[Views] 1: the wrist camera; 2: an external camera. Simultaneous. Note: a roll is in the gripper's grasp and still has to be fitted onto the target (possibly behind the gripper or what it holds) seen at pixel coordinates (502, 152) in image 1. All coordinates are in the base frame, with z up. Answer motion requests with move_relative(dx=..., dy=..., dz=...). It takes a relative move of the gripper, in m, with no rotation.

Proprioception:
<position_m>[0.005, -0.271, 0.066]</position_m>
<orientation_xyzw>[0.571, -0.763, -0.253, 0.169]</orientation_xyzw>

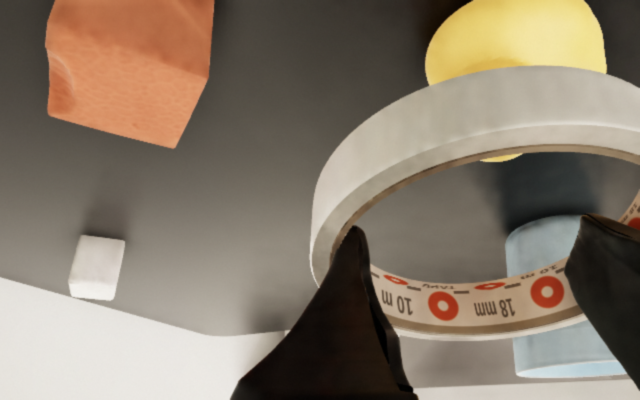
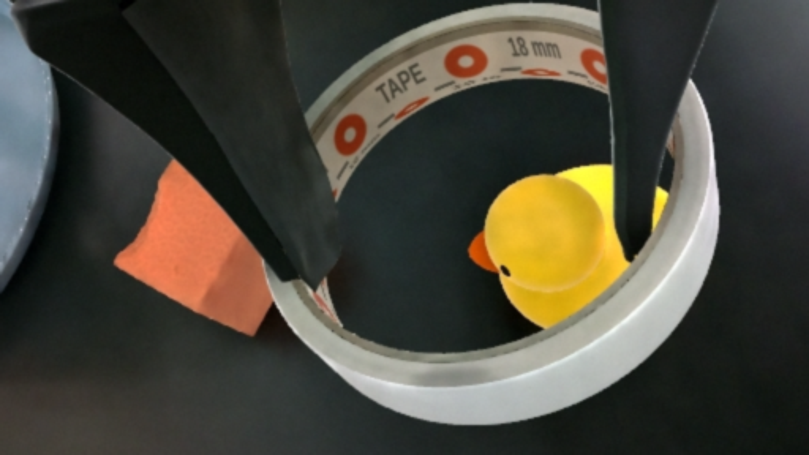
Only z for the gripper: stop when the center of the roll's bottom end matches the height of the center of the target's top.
move_relative(dx=0.000, dy=0.000, dz=-0.015)
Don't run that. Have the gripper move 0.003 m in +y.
move_relative(dx=0.000, dy=0.003, dz=0.000)
